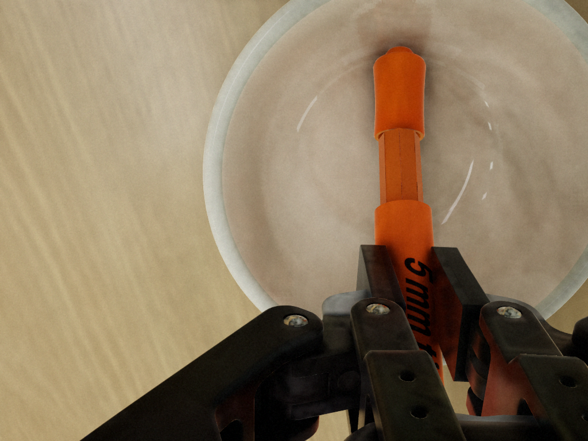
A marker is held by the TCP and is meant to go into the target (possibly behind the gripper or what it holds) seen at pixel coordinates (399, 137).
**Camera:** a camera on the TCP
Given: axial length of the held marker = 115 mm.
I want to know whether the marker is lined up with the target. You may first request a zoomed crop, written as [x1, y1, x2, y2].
[290, 60, 510, 280]
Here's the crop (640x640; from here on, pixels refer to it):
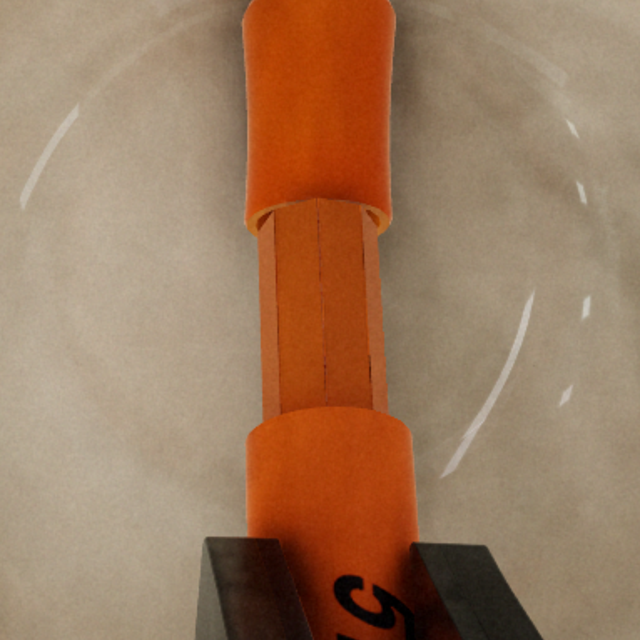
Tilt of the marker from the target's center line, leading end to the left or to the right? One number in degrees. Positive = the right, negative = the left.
-2
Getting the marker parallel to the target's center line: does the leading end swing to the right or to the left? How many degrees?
Right, 2 degrees
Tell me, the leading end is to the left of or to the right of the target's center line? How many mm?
Left, 0.1 mm
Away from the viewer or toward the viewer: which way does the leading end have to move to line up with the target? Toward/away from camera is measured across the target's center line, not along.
Away
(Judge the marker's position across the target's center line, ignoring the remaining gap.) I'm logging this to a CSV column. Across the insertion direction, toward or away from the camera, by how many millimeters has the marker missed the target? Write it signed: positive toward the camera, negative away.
10.0
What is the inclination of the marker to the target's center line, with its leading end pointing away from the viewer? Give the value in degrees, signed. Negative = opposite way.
12
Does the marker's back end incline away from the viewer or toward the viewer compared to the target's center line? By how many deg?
Toward, 12 degrees
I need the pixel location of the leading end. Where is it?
x=316, y=230
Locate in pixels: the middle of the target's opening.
x=317, y=224
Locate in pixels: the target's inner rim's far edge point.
x=317, y=245
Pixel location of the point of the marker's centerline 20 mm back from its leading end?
x=324, y=384
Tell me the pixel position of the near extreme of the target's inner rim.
x=317, y=202
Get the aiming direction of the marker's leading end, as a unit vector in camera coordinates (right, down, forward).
[0.04, -0.91, 0.41]
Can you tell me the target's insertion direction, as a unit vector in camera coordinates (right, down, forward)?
[0.04, -0.98, 0.20]
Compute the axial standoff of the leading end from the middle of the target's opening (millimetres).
4.4 mm
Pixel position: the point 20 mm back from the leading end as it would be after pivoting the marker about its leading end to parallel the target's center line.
x=316, y=398
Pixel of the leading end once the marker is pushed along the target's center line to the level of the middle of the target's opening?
x=317, y=194
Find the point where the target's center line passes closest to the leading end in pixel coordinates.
x=317, y=258
